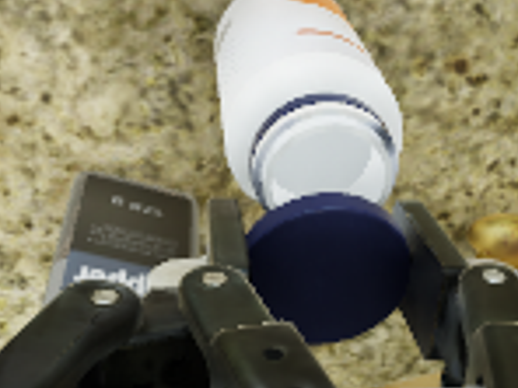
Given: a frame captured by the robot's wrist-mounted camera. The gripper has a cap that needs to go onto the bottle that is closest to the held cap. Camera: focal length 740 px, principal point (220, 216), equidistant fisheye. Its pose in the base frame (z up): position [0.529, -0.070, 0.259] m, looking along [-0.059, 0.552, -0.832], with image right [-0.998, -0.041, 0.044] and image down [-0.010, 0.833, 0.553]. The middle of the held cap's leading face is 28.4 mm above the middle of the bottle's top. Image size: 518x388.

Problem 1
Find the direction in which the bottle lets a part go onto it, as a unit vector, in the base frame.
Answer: [0.00, 0.00, -1.00]
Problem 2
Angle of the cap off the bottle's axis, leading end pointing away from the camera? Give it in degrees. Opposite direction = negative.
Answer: -1
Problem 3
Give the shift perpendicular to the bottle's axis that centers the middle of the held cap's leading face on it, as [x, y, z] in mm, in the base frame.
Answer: [-5.9, -4.2, 0.0]
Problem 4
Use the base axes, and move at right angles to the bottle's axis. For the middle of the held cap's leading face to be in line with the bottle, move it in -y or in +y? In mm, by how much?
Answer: 4.2 mm -y
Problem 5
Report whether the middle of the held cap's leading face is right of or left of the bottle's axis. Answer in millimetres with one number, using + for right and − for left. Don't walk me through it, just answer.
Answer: -7.0
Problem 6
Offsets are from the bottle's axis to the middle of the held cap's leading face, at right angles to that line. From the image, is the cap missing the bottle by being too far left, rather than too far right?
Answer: Yes
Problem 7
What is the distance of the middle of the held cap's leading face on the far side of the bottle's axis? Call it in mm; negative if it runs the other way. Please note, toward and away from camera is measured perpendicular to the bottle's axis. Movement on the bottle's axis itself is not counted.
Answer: +1.9
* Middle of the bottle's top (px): (329, 182)
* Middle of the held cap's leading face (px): (321, 264)
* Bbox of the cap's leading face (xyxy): [234, 191, 406, 327]
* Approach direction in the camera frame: [-0.04, -0.55, 0.83]
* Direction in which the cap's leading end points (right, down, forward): [-0.04, -0.57, 0.82]
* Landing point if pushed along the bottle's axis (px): (304, 196)
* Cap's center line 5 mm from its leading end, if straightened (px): (325, 278)
